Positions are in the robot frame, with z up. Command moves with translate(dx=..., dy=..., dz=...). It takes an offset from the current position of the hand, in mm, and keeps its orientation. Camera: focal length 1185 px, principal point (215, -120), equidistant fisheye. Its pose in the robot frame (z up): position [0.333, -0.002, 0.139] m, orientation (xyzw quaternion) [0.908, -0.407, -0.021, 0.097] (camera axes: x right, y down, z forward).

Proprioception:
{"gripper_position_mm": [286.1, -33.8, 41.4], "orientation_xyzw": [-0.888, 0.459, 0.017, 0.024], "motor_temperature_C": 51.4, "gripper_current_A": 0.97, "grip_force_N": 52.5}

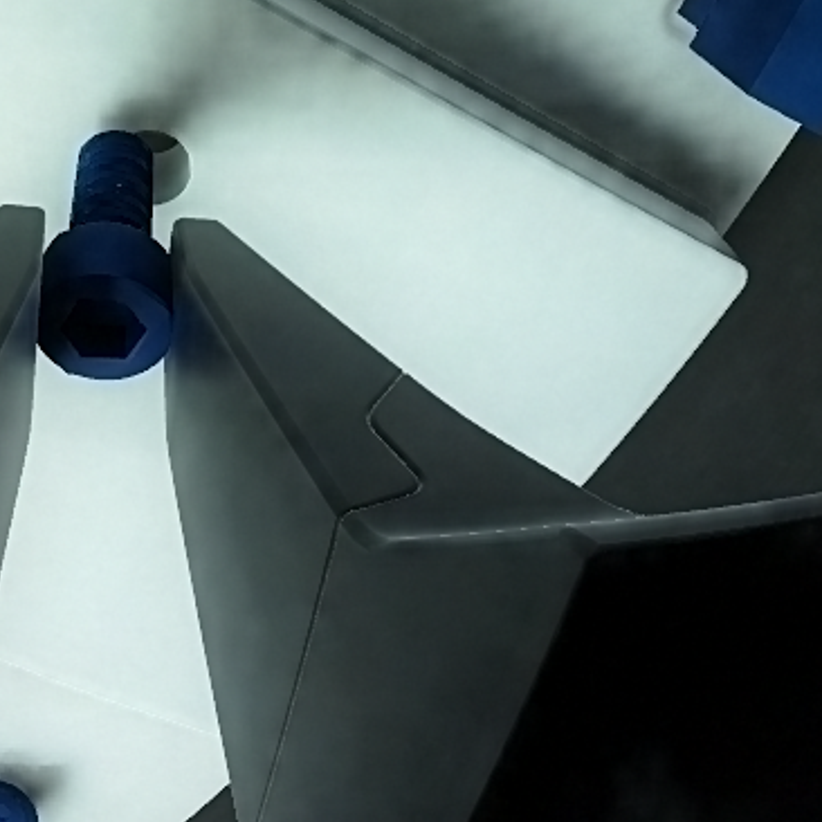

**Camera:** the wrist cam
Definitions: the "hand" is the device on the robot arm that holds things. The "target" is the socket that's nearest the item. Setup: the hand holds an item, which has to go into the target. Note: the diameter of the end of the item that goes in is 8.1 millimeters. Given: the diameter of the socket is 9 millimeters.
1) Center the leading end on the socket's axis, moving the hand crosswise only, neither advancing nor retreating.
translate(dx=0.5, dy=-4.3, dz=0.0)

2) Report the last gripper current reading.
0.97 A
